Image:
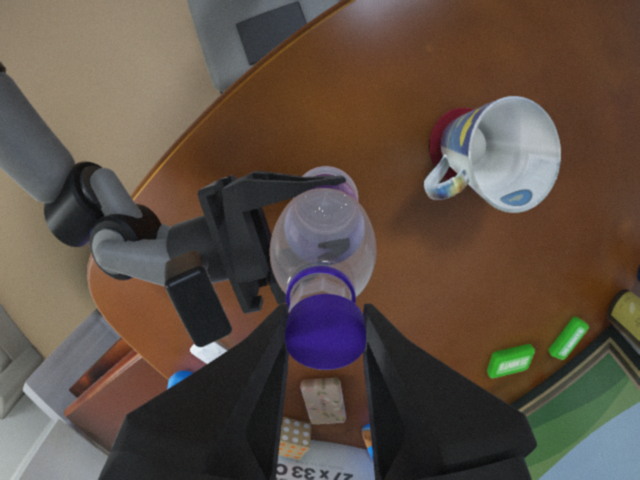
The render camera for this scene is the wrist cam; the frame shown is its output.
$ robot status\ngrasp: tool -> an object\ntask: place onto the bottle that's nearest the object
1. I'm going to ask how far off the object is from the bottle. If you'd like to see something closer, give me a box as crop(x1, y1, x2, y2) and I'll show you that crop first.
crop(270, 260, 390, 380)
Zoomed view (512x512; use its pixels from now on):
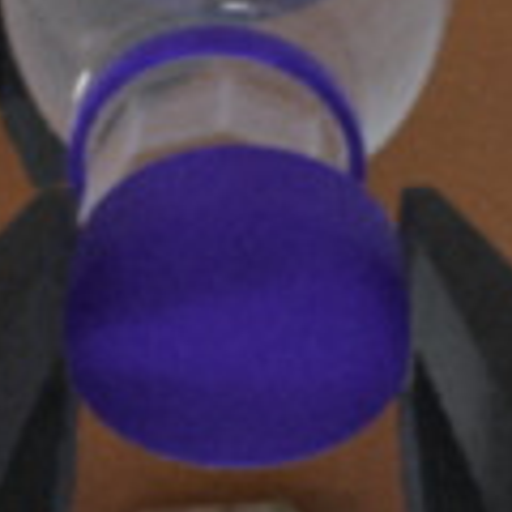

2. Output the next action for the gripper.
Swing the object's rear end 4° nearer to the camera, pivoting on its leading end. Shift the object 2.3 mm to the left and 2.7 mm nearer to the camera. Then slide it straight on.

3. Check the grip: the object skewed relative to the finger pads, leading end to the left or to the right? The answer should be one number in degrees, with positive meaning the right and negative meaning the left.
0
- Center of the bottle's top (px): (214, 233)
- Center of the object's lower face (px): (237, 274)
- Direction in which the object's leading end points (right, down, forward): [0.01, -0.43, 0.90]
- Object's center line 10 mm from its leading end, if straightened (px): (235, 345)
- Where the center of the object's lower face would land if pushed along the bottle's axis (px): (238, 258)
